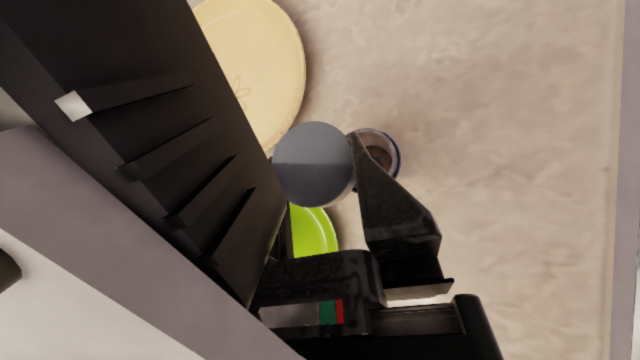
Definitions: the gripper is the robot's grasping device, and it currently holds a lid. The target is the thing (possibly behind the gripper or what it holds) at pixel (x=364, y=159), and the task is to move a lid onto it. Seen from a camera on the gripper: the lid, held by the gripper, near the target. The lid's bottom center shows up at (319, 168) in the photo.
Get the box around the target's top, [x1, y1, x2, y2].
[333, 128, 396, 189]
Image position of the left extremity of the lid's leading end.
(284, 169)
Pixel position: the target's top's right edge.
(396, 158)
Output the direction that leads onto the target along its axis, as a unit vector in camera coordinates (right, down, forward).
[0.27, 0.00, 0.96]
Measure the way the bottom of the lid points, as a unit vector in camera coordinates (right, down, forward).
[0.30, 0.11, 0.95]
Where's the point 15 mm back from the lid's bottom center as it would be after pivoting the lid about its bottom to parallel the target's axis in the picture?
(312, 167)
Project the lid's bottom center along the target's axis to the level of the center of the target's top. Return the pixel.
(325, 169)
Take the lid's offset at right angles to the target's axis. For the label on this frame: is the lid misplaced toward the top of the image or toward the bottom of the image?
Bottom
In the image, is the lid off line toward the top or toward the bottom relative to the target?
Toward the bottom
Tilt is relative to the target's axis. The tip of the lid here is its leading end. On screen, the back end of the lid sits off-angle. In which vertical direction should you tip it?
Down
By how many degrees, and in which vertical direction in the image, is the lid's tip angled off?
6° down
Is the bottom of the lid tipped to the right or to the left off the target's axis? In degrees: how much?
right, 2 deg
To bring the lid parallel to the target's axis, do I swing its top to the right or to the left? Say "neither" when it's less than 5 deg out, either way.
neither
